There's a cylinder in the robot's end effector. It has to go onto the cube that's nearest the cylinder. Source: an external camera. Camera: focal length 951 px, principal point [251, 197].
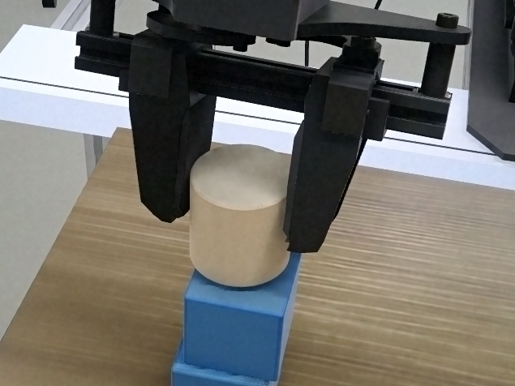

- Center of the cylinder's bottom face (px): [239, 252]
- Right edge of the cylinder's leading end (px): [290, 254]
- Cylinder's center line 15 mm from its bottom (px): [241, 213]
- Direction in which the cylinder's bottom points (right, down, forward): [-0.03, 0.77, 0.64]
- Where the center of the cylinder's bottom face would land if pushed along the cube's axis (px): [239, 255]
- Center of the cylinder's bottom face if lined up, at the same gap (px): [244, 269]
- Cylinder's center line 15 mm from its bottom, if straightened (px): [241, 213]

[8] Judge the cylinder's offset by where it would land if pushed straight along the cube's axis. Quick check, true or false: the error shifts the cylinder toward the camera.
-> False

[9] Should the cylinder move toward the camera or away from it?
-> toward

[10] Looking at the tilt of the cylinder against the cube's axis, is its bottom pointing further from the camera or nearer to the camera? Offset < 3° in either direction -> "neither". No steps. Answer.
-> neither
